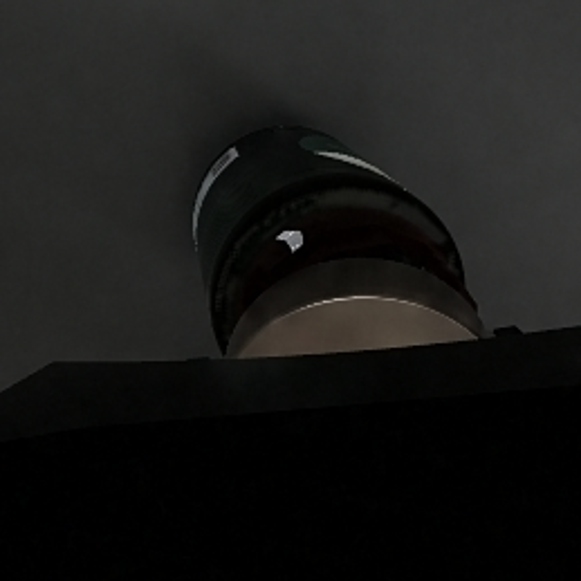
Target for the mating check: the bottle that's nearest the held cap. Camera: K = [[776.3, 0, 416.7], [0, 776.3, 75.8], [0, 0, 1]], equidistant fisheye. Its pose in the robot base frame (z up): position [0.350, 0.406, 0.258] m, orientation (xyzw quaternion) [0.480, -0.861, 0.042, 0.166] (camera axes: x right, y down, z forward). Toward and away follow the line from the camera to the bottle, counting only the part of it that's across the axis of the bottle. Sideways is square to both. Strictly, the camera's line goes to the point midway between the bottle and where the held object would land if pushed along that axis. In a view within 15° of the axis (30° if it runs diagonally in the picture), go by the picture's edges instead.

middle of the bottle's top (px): (374,352)
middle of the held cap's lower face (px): (360,381)
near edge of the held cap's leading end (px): (293,272)
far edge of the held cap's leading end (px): (420,474)
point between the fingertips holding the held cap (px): (361,392)
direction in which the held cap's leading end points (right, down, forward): [-0.11, -0.13, 0.99]
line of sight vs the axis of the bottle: 30 deg
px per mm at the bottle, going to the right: 4.7
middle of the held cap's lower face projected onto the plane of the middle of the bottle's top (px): (350,365)
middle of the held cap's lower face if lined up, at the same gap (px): (385,368)

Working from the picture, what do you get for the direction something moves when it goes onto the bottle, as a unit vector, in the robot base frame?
[0.00, 0.00, -1.00]

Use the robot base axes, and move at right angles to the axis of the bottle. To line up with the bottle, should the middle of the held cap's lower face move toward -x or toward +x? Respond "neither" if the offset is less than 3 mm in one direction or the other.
neither

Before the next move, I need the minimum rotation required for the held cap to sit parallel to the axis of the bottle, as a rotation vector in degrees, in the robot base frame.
[12, -4, 0]

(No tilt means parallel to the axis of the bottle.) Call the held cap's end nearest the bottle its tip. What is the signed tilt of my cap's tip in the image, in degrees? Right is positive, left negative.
12°

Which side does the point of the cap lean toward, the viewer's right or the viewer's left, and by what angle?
The viewer's right, 12°
